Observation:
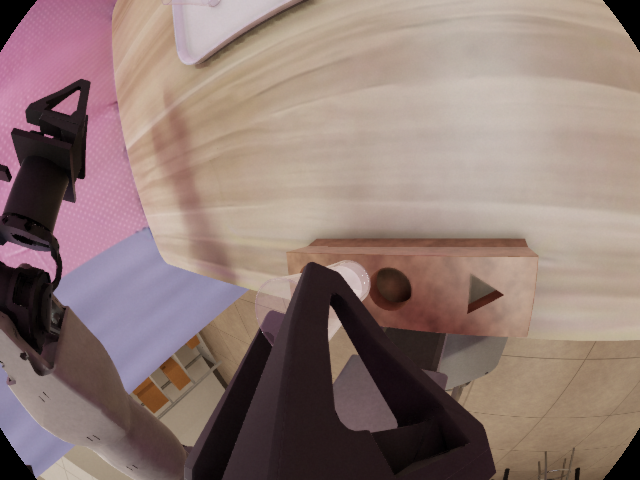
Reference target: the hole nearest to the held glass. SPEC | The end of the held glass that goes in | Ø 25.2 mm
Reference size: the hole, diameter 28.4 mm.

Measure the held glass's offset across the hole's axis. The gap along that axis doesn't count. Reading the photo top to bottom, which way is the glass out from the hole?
Toward the top
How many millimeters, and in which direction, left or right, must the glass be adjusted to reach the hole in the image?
14.0 mm, right
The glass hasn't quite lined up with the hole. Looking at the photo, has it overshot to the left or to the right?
It has overshot to the left.
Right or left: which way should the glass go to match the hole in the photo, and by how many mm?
Right, 14.0 mm
